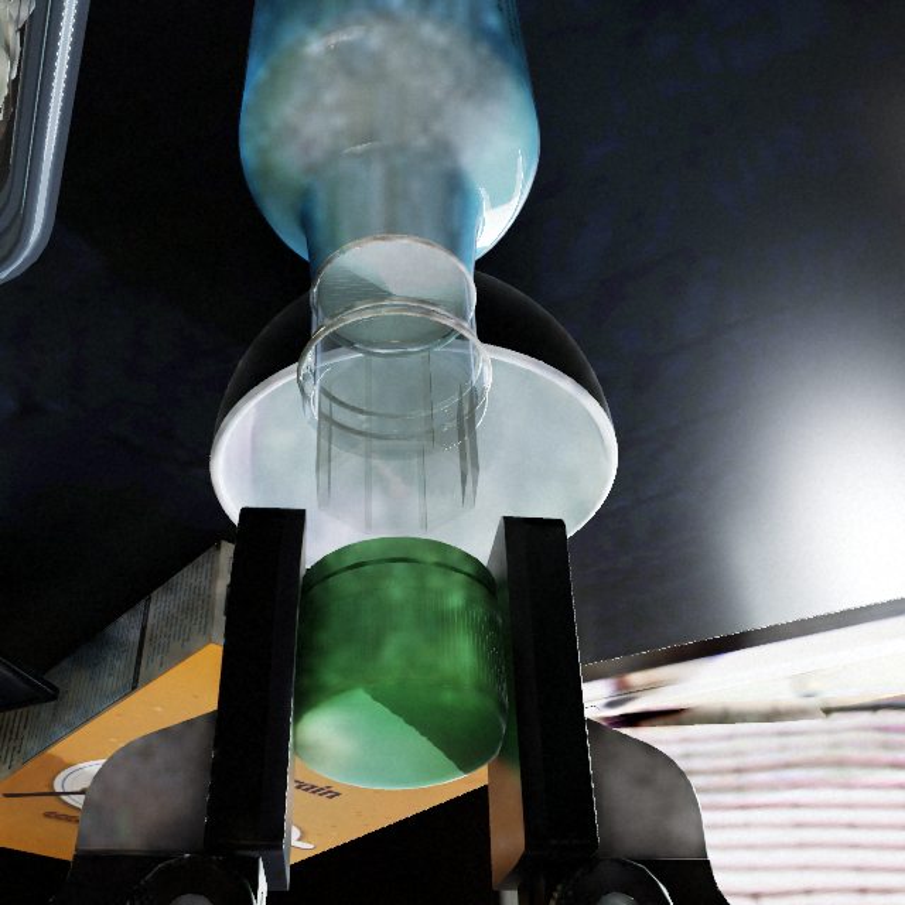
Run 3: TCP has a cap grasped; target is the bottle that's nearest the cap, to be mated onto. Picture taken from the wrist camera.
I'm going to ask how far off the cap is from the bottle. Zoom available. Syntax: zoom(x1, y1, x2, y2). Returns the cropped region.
zoom(190, 420, 650, 880)
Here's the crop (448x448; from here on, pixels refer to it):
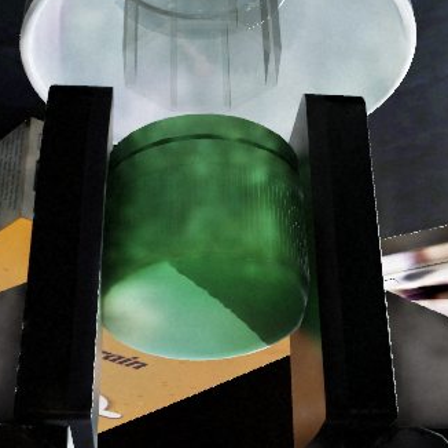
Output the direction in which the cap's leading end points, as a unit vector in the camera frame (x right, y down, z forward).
[-0.05, -0.70, 0.71]
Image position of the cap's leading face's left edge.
(102, 179)
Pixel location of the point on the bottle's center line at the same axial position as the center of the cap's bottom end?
(203, 138)
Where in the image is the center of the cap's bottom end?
(202, 177)
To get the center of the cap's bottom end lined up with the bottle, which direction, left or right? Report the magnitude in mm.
0 mm
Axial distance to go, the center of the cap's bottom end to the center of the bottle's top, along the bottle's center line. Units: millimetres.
10 mm
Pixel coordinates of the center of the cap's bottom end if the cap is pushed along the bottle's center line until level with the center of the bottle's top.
(200, 110)
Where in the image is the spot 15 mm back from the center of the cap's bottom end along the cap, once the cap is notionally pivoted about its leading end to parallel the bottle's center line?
(204, 291)
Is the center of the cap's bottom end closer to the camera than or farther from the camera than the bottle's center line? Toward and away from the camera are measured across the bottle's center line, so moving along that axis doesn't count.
Farther
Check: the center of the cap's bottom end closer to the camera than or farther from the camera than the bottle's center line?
Farther
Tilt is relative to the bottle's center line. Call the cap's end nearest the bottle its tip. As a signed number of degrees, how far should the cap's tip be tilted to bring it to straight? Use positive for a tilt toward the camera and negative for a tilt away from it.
+8°
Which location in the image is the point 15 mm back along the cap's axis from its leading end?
(203, 283)
